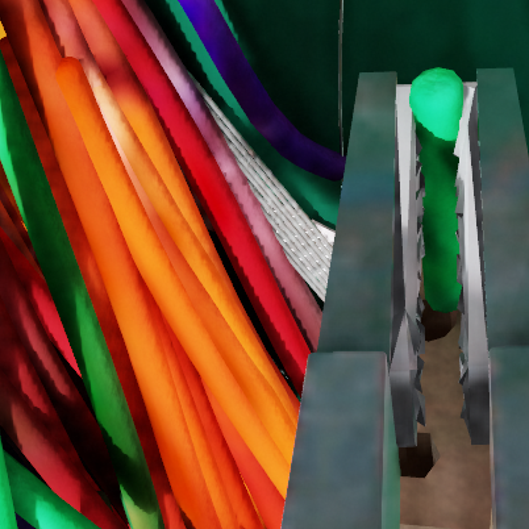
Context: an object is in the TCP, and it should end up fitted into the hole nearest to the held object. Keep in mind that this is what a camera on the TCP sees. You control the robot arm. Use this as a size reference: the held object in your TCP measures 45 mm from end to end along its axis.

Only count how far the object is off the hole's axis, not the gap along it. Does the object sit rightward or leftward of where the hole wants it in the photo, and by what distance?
Rightward, 2.5 mm
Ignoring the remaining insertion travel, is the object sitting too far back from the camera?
Yes.
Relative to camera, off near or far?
Far
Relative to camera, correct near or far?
Near
